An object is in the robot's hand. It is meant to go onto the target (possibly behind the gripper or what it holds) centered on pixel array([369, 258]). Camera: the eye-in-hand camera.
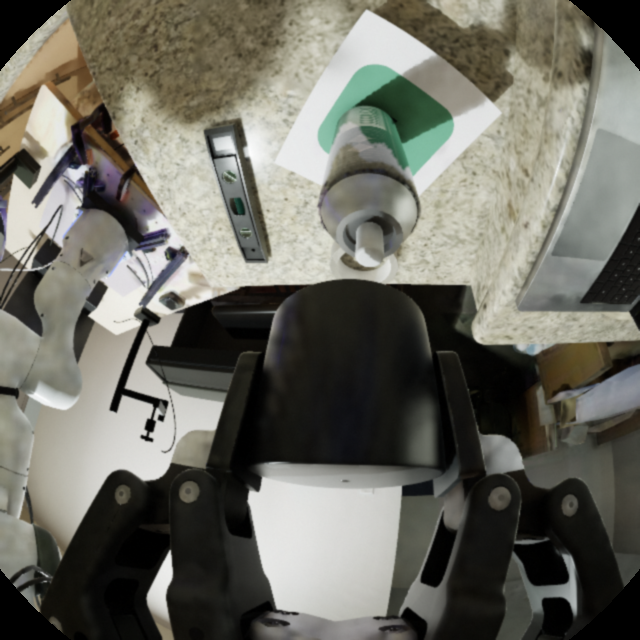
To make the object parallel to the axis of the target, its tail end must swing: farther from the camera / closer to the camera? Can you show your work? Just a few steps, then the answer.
If it were straight, the object would be seen about 60° from end-on
It's seen about 54° from end-on
Its tail end leans 60 - 54 = 6° closer to the camera, so its leading end points farther from the camera
=> Farther
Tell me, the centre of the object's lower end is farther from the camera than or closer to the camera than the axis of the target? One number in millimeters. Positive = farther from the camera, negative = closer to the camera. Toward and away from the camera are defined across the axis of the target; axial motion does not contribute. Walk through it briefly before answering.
Leading end at (348, 335), target at (369, 258)
Gap along the axis ≈ 36.5 mm
Pushed straight on, it lands at (353, 258)
Its miss has a component of 0.6 px farther from the camera
Scale that way ≈ 1.73 px/mm
Offset = 0.6 / 1.73 = 0.3 mm
=> 0.3
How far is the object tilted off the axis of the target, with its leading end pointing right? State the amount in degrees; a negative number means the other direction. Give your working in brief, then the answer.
Leading end at (348, 335)
30 mm back along its center line: (347, 421)
If it were straight, that would be at (341, 424)
The difference has a component of 6.4 px right
At about 3.51 px/mm, that's 6.4 / 3.51 = 1.8 mm
Its tail end leans asin(1.8 / 30) = 3° that way, so its leading end points left
=> -3
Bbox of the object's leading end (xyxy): [272, 278, 424, 372]
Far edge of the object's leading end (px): (349, 372)
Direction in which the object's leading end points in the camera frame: [0.06, -0.77, 0.63]
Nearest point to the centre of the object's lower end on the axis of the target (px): (368, 335)
